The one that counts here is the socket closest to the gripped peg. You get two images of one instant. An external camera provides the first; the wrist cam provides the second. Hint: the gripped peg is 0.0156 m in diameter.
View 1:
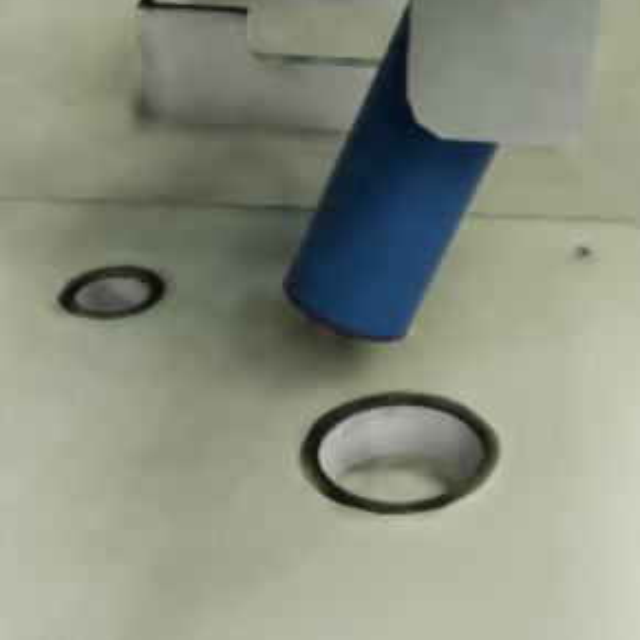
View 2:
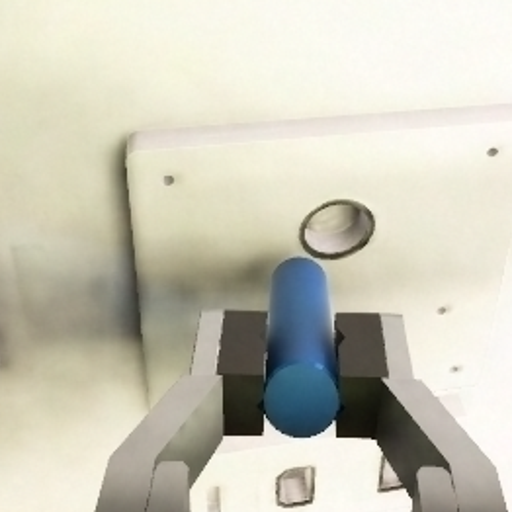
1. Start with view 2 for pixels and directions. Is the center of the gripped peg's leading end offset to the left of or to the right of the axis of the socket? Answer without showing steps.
Left
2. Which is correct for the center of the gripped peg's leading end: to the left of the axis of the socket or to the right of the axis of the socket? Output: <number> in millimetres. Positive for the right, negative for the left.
-13.9
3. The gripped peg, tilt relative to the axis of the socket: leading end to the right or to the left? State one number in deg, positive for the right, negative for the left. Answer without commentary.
+4
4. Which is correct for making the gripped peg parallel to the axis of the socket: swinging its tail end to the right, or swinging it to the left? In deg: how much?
4° right
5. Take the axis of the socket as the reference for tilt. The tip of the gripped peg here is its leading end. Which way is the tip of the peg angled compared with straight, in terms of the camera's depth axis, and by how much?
Away from the camera, 25°
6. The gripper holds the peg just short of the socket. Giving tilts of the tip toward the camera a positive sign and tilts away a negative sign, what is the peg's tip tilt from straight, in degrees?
-25°
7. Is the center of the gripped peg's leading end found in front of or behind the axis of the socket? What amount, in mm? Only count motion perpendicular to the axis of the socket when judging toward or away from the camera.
4.2 mm behind
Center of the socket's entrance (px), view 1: [401, 449]
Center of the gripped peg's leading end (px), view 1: [344, 308]
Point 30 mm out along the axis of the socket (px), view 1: [401, 223]
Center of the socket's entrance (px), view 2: [336, 230]
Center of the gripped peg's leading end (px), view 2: [299, 284]
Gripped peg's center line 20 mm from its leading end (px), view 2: [299, 323]
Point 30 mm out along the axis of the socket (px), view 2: [363, 320]
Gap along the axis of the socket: 11.0 mm
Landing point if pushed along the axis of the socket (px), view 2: [292, 253]
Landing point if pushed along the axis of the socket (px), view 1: [346, 383]
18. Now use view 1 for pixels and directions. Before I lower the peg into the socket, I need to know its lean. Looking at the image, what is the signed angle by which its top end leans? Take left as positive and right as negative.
-24°
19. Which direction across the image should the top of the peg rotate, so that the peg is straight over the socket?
Left
